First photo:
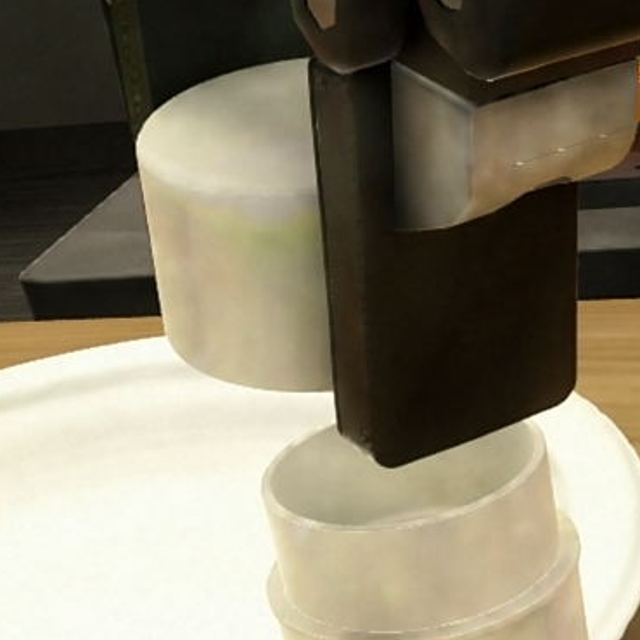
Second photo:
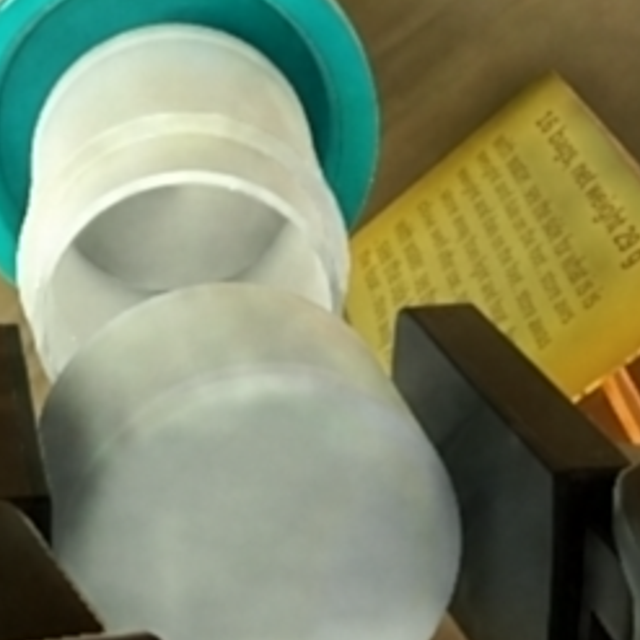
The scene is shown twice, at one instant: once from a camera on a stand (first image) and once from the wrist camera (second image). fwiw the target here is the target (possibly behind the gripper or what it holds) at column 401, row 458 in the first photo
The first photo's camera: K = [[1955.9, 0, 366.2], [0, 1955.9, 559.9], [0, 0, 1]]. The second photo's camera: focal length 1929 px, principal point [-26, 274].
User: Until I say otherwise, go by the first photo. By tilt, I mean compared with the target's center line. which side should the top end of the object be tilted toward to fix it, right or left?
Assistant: left

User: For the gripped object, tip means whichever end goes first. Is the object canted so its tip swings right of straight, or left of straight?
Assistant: Left

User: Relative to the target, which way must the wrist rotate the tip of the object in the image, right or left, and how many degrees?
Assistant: Right, 5 degrees

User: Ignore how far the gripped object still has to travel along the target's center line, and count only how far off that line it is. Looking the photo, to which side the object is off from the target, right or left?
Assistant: Left

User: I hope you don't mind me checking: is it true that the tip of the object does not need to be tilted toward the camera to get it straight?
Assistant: No

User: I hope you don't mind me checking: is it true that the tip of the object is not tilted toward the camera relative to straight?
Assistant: Yes

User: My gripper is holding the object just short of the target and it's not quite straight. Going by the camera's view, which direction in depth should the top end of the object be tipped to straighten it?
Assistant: Away from the camera

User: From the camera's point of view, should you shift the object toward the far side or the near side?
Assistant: The far side
